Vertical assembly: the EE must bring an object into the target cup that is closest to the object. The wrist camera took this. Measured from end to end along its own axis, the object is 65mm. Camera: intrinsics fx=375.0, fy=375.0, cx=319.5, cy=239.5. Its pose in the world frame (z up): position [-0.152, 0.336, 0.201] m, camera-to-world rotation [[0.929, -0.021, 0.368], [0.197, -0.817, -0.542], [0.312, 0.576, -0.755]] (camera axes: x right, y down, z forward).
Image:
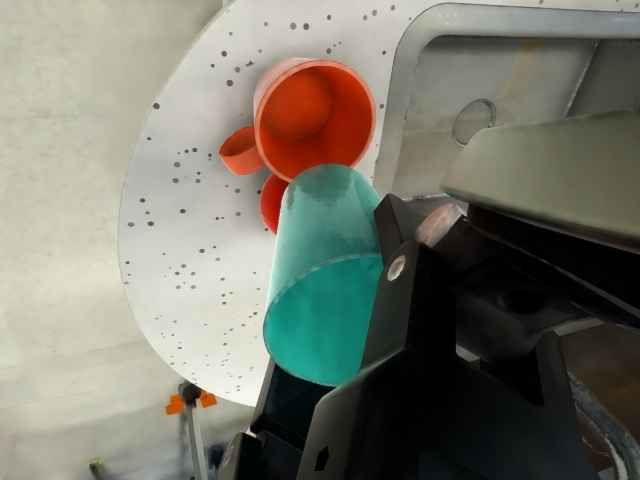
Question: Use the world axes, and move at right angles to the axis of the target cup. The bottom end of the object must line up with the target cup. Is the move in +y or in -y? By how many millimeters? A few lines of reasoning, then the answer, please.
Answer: Move right ≈ 8.8 mm, along [0.98, 0.21, 0.00]
Move down in the image ≈ -16.0 mm, along [0.21, -0.98, 0.00]
y: 8.8 × 0.21 + -16.0 × -0.98 = 17.5 mm
=> +y, 17.5 mm

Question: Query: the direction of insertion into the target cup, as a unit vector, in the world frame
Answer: [0.00, 0.00, -1.00]

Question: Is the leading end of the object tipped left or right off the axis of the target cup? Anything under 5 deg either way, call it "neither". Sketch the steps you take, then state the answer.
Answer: Leading end at (327, 205)
50 mm back along its center line: (349, 290)
If it were straight, that would be at (382, 291)
The difference has a component of 33.6 px left
At about 3.22 px/mm, that's 33.6 / 3.22 = 10.4 mm
Its back end leans asin(10.4 / 50) = 12° that way, so its leading end points right
=> right

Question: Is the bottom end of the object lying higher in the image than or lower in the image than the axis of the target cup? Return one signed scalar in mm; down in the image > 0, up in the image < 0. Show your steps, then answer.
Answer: Leading end at (327, 205), target cup at (318, 129)
Gap along the axis ≈ 39.2 mm
Pushed straight in, it lands at (300, 164)
Its miss has a component of 32.3 px down in the image
Scale that way ≈ 2.02 px/mm
Offset = 32.3 / 2.02 = 16.0 mm
=> +16.0

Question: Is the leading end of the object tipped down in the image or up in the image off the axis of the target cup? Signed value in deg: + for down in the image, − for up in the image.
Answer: +3

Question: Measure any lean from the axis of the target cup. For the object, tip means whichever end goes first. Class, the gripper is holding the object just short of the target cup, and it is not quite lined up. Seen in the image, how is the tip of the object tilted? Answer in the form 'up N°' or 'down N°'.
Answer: down 3°

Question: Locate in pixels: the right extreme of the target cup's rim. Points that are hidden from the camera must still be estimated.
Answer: (372, 122)

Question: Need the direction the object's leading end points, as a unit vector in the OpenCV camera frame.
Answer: [-0.11, -0.56, 0.82]

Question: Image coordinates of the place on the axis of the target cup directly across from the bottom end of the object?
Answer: (350, 166)
